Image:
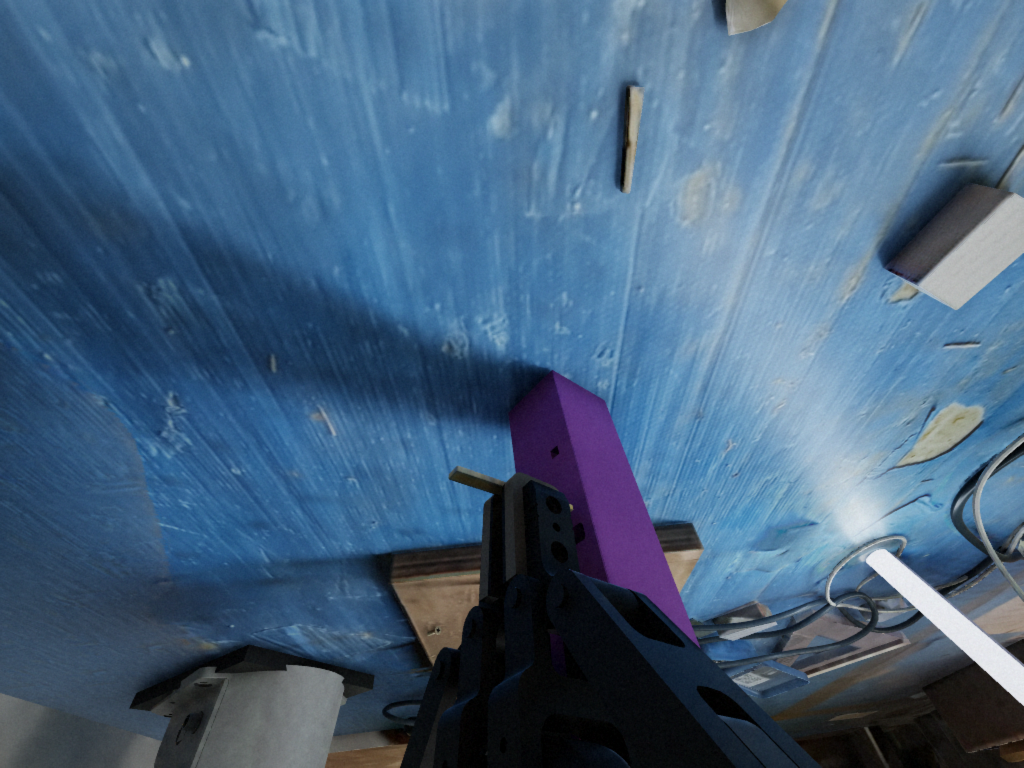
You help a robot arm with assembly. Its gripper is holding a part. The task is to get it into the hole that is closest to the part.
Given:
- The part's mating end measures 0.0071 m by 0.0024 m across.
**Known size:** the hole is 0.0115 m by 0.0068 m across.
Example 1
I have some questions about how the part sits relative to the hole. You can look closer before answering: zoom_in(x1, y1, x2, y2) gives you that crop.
zoom_in(500, 440, 630, 570)
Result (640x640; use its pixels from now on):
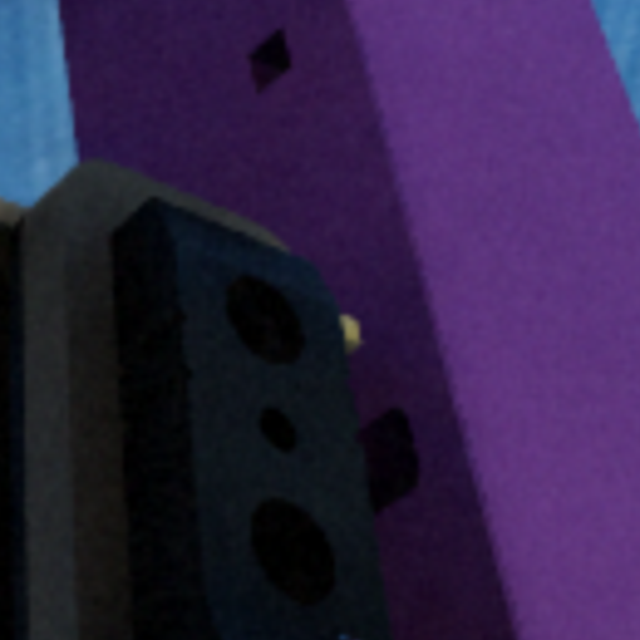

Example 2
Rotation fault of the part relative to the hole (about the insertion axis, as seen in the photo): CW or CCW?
CW

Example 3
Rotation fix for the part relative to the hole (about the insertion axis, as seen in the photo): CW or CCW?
CCW

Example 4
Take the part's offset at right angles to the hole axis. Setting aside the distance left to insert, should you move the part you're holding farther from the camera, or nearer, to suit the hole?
Nearer

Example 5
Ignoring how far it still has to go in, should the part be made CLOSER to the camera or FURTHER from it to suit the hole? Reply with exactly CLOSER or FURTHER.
CLOSER

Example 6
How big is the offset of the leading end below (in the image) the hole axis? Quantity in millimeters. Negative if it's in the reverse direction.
-8

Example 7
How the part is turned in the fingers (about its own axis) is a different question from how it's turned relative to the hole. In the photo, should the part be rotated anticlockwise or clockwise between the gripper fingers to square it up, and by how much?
It should be rotated 8.2° anticlockwise between the fingers.

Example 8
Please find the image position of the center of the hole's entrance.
[361, 475]

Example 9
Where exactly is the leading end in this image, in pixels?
[341, 351]

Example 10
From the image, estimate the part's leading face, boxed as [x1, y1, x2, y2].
[312, 321, 372, 381]

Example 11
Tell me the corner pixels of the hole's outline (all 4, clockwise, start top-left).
[303, 468], [403, 399], [423, 482], [319, 550]

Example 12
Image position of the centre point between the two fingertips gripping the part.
[114, 350]

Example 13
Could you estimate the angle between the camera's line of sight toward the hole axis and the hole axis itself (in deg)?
47.3 degrees

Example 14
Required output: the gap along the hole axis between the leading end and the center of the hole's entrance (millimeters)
2 mm
